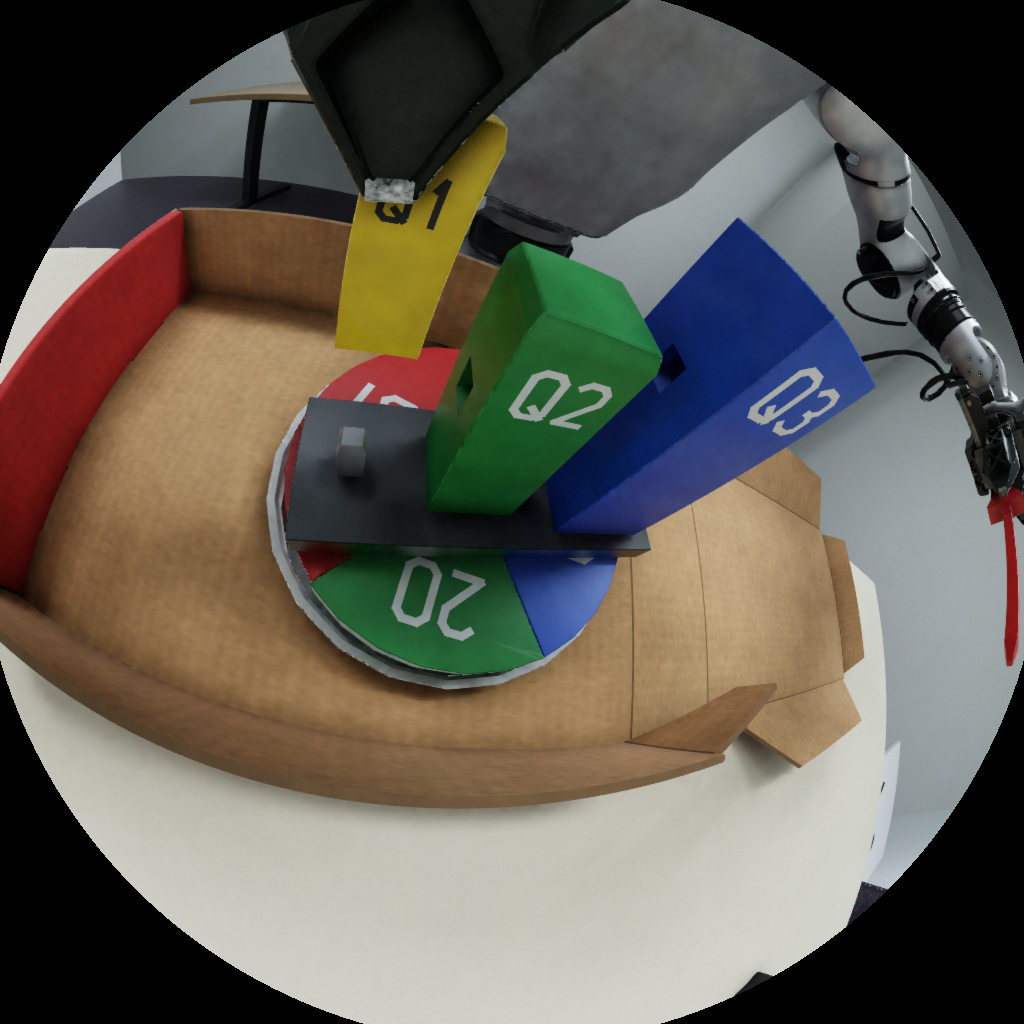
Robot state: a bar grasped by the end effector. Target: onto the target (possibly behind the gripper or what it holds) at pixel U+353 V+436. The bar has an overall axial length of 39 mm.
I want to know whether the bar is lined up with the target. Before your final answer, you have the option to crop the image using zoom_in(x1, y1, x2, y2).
zoom_in(230, 190, 590, 550)
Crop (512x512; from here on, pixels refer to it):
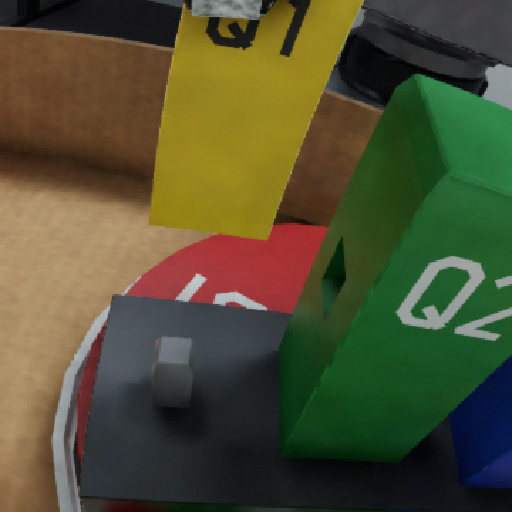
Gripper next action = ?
Shift the bar 2.4 mm left and 6.4 mm towards the camera. Then slide it straight on.
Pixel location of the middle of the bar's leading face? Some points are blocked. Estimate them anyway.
[215, 195]
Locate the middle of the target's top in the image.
[174, 350]
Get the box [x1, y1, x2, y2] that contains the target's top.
[154, 333, 195, 367]
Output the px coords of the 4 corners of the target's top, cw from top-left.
[158, 333], [195, 336], [191, 367], [154, 364]
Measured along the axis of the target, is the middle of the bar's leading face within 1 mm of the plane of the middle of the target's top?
No
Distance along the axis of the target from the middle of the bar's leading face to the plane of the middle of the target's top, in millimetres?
25.1 mm
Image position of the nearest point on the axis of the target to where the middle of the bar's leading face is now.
[189, 227]
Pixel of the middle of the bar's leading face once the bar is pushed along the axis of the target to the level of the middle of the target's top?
[193, 318]
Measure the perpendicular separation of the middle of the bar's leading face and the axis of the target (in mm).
6.8 mm
